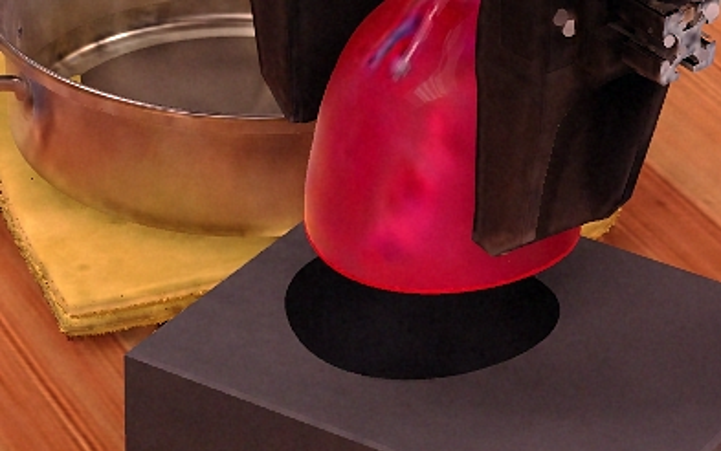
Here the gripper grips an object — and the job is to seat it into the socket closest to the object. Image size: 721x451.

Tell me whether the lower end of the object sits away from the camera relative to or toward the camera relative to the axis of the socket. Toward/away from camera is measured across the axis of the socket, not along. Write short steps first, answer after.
Leading end at (441, 224), socket at (420, 307)
Gap along the axis ≈ 17.6 mm
Pushed straight in, it lands at (436, 321)
Its miss has a component of 13.7 px toward the camera
Scale that way ≈ 3.34 px/mm
Offset = 13.7 / 3.34 = 4.1 mm
So: toward
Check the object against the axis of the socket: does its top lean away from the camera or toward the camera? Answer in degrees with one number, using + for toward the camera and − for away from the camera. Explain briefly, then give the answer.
If it were straight, the object would be seen about 60° from end-on
It's seen about 60° from end-on
Its top leans 60 - 60 = 0°
So: 0
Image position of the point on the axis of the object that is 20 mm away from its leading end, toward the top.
(446, 110)
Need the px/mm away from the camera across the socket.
3.3
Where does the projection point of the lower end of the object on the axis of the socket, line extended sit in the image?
(423, 210)
